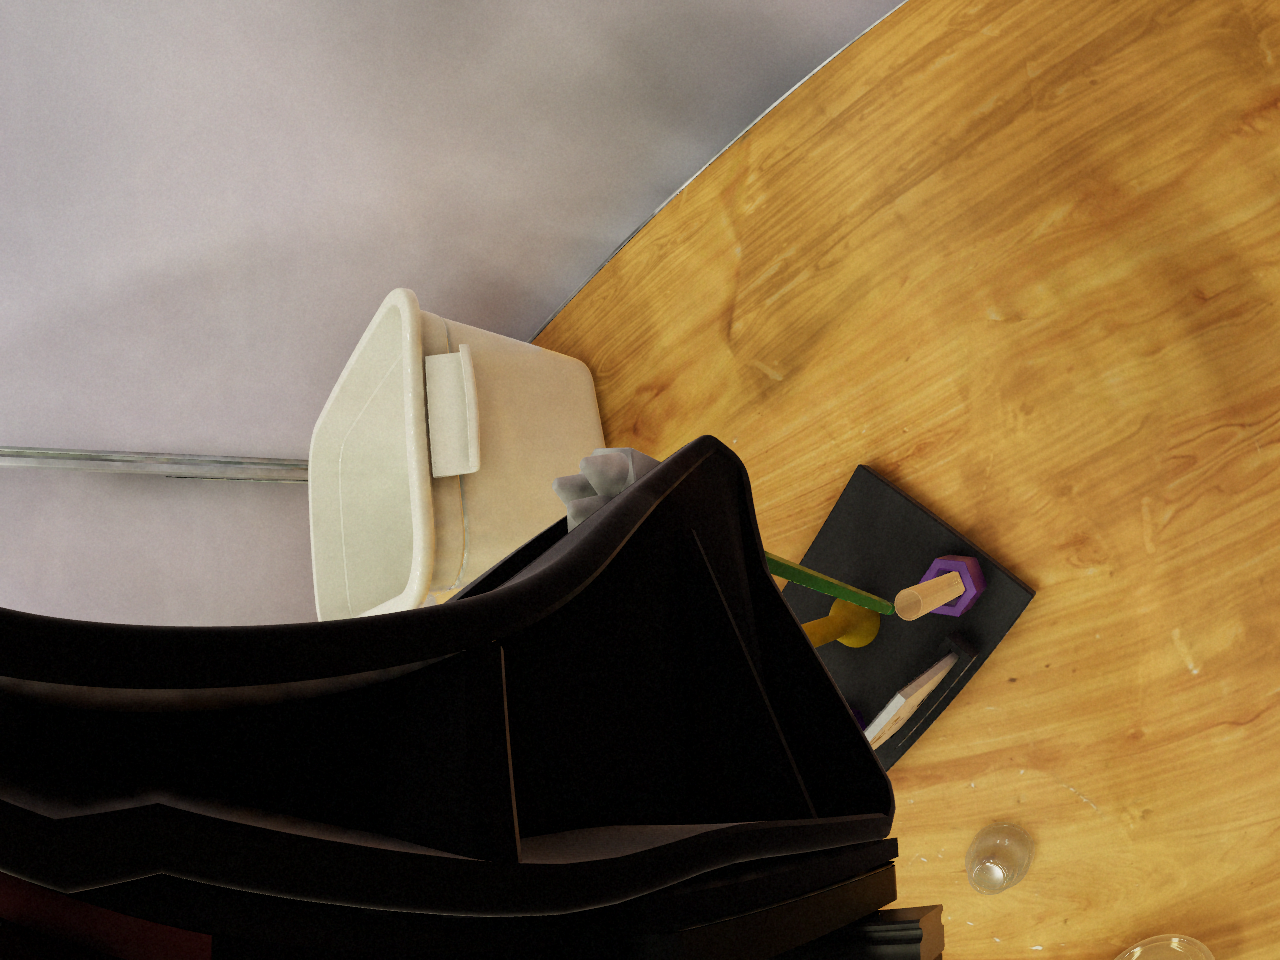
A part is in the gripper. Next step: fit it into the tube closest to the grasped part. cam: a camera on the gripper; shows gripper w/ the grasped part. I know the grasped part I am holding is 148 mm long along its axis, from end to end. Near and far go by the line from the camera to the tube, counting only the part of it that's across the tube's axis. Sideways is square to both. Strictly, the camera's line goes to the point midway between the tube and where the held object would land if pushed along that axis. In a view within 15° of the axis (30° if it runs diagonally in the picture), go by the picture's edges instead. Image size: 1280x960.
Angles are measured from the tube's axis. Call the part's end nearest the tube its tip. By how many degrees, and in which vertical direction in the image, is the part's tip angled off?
15° down
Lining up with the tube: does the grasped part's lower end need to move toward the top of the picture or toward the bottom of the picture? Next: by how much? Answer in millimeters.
0.9 mm down
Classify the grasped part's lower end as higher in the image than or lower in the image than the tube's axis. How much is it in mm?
0.9 mm higher
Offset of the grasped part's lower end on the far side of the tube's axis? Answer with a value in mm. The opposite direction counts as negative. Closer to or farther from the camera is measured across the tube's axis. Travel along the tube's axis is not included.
1.4
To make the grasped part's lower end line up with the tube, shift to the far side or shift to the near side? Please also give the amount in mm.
1.4 mm to the near side
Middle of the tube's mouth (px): (908, 604)
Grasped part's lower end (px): (891, 609)
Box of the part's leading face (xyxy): [886, 603, 896, 615]
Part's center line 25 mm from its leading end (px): (864, 599)
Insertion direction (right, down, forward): [0.73, 0.04, 0.69]
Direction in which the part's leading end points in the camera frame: [0.71, 0.32, 0.63]
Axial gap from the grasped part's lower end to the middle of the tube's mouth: 14.5 mm
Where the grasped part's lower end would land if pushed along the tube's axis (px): (905, 603)
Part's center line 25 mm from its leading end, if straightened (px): (863, 620)
